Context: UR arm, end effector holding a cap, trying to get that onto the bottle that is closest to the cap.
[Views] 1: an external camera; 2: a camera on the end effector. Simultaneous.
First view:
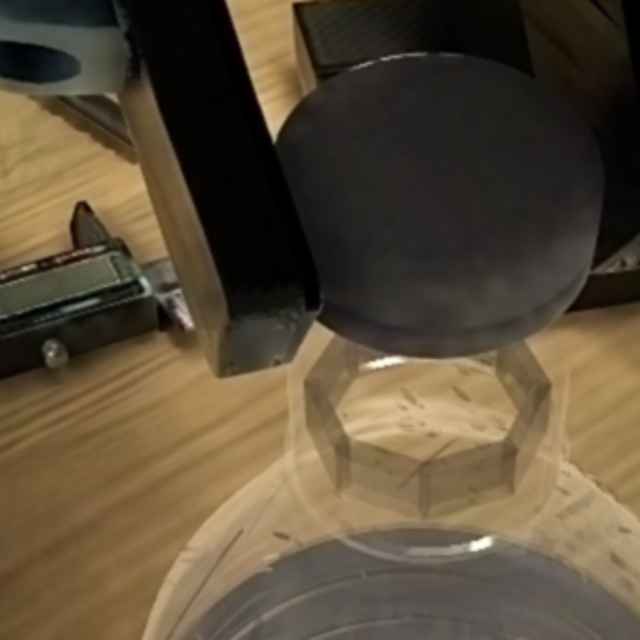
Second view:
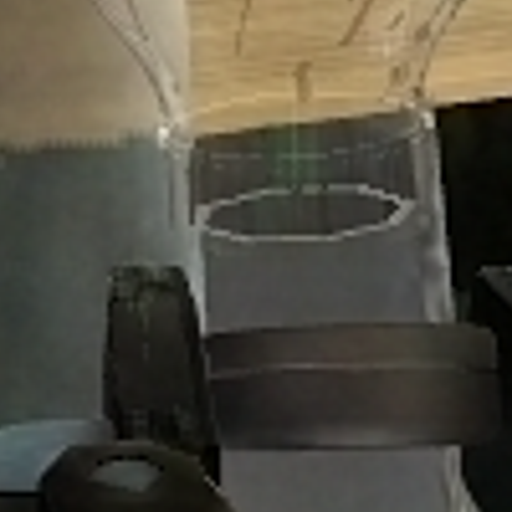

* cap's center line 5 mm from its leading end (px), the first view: (433, 194)
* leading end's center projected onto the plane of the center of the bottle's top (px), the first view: (427, 344)
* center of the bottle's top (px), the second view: (300, 215)
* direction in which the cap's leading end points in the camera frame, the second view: [-0.02, -0.97, 0.25]

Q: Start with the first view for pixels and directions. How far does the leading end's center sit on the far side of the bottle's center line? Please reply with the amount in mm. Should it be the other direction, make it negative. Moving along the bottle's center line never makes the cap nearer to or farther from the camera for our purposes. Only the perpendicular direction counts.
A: +4.7

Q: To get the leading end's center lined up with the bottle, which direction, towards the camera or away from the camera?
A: towards
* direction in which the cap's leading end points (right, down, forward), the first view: [0.03, 0.58, 0.81]
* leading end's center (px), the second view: (339, 335)
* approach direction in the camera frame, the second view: [-0.02, -0.93, 0.36]
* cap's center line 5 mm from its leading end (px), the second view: (343, 393)
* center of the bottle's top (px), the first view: (426, 382)
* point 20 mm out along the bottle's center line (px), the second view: (319, 436)
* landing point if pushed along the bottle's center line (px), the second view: (327, 203)

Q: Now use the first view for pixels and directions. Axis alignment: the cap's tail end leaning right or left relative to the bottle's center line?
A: right

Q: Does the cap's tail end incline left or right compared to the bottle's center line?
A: right
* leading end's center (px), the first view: (430, 239)
